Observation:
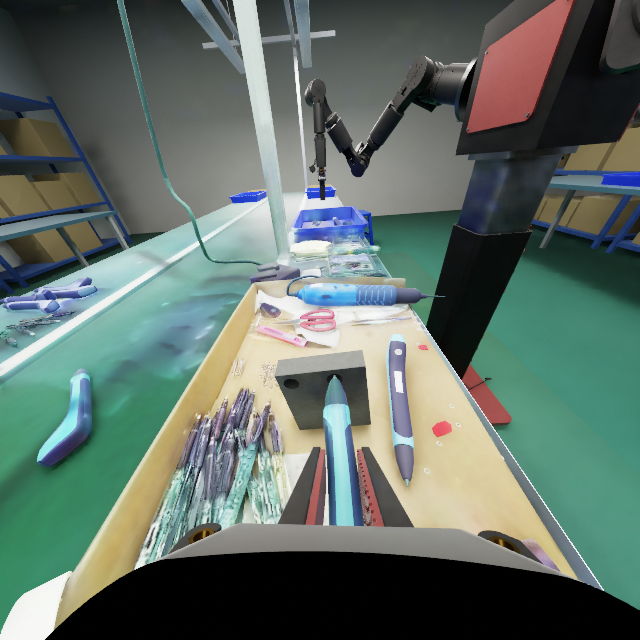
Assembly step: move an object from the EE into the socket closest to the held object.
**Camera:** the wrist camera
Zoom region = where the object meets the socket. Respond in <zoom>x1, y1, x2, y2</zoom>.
<zoom>280, 340, 380, 440</zoom>
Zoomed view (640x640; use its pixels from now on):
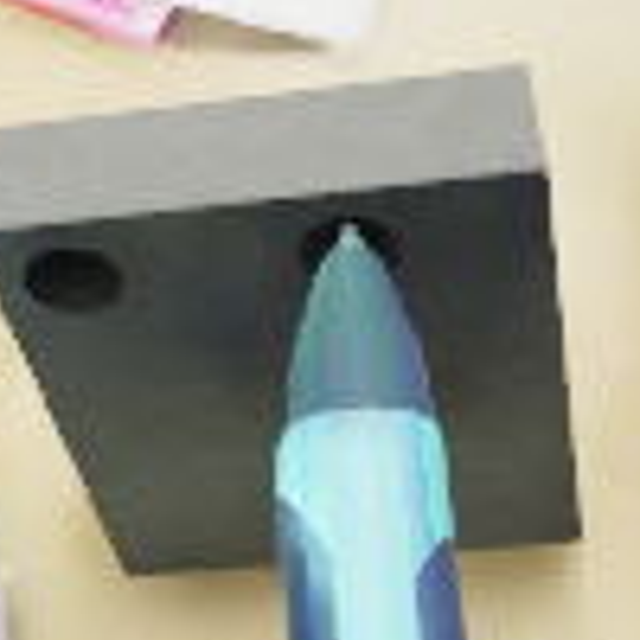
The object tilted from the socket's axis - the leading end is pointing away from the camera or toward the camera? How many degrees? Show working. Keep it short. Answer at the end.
If it were straight, the object would be seen about 50° from end-on
It's seen about 54° from end-on
Its rear end leans 54 - 50 = 4° away from the camera, so its leading end points toward the camera
Answer: Toward, 4°
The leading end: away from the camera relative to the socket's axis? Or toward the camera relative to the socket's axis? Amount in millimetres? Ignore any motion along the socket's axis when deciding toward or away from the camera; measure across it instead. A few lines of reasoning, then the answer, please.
Leading end at (349, 226), socket at (349, 252)
Gap along the axis ≈ 3.8 mm
Pushed straight in, it lands at (348, 205)
Its miss has a component of 47.4 px toward the camera
Scale that way ≈ 4.79 px/mm
Offset = 47.4 / 4.79 = 9.9 mm
Answer: Toward, 9.9 mm
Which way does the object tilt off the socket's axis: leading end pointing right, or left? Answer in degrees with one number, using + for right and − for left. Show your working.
Leading end at (349, 226)
50 mm back along its center line: (364, 619)
If it were straight, that would be at (365, 603)
The difference has a component of 1.5 px left
At about 9.49 px/mm, that's 1.5 / 9.49 = 0.2 mm
Its rear end leans asin(0.2 / 50) = 0° that way
Answer: 0
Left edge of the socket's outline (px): (297, 253)
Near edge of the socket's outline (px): (348, 217)
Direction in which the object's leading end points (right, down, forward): [0.02, -0.64, 0.77]
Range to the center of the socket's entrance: 20.2 cm
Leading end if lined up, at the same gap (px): (350, 274)
